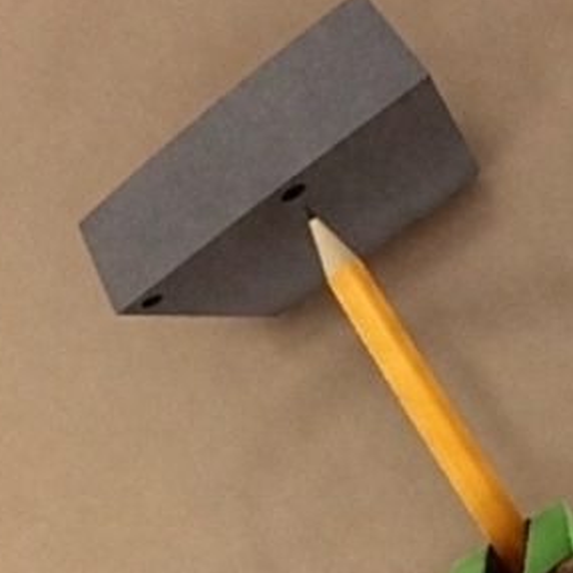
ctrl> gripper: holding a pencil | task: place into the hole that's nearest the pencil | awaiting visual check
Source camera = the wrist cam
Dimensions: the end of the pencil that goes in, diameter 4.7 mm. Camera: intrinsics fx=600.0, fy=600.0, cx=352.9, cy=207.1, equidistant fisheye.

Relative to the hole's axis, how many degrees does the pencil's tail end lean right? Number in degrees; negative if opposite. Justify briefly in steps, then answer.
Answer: Leading end at (304, 204)
50 mm back along its center line: (439, 424)
If it were straight, that would be at (441, 423)
The difference has a component of 2.2 px left
At about 5.5 px/mm, that's 2.2 / 5.5 = 0.4 mm
Its tail end leans asin(0.4 / 50) = 0° that way
Answer: 0
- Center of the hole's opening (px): (293, 192)
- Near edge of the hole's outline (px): (290, 187)
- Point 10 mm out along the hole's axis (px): (317, 231)
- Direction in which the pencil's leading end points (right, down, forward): [-0.51, -0.80, 0.32]
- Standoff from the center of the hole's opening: 4.8 mm
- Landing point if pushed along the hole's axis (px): (292, 185)
